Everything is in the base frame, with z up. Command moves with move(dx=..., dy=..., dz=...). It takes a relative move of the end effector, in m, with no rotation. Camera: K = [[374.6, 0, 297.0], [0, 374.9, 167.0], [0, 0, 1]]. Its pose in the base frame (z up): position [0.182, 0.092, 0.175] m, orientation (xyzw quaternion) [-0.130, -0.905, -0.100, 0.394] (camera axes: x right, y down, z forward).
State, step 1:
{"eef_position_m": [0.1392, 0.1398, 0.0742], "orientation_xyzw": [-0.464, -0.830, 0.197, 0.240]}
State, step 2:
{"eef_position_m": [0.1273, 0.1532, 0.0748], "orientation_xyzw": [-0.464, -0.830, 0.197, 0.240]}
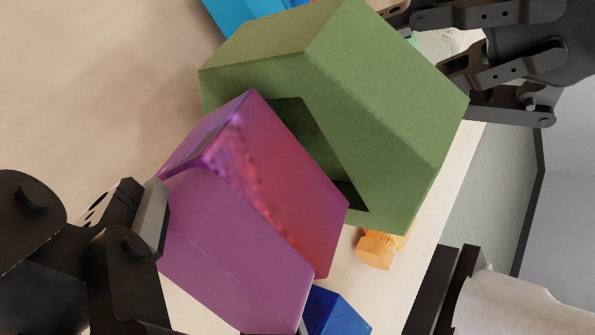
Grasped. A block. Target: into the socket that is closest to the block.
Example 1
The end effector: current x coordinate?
0.1273
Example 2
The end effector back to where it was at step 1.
move(dx=0.0119, dy=-0.0134, dz=-0.0006)
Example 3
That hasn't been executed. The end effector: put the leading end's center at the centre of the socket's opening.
move(dx=-0.0107, dy=0.0023, dz=0.0060)
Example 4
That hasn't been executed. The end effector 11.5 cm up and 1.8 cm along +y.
move(dx=0.0000, dy=0.0180, dz=0.1150)
